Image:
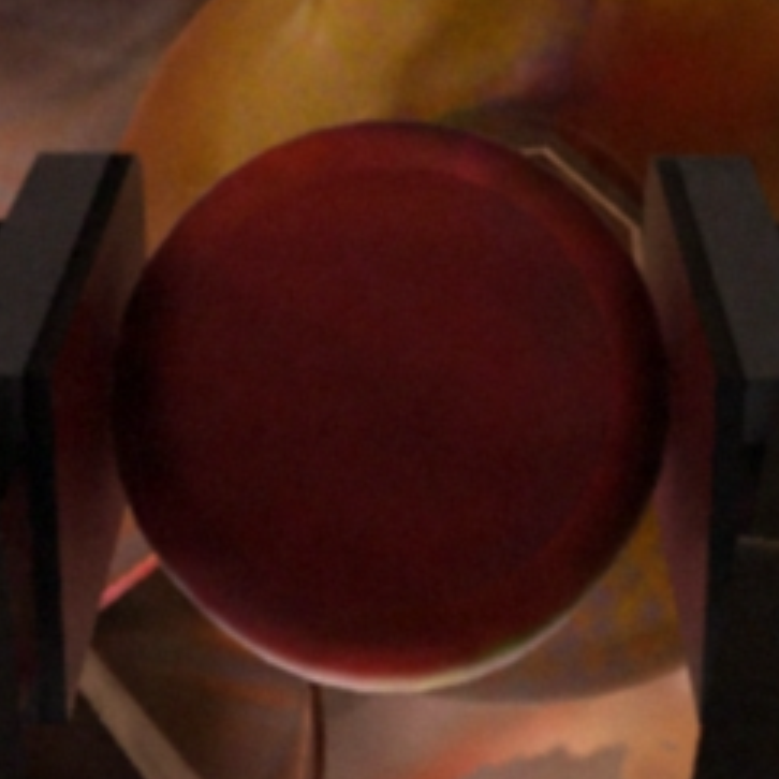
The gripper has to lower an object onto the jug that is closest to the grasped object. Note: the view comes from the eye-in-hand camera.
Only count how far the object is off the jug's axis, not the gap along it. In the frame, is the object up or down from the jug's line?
It's down from the line in the frame.

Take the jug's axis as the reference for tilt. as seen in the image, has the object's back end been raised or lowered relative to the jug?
it's been raised.

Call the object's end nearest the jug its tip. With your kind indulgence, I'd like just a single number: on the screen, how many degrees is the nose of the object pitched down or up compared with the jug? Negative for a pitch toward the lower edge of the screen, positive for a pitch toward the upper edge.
-14°

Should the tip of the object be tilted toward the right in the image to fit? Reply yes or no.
yes

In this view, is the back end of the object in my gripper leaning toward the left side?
No

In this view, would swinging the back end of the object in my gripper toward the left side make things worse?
No

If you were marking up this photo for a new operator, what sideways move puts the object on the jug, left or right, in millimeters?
Right, 6.8 mm

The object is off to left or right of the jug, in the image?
Left
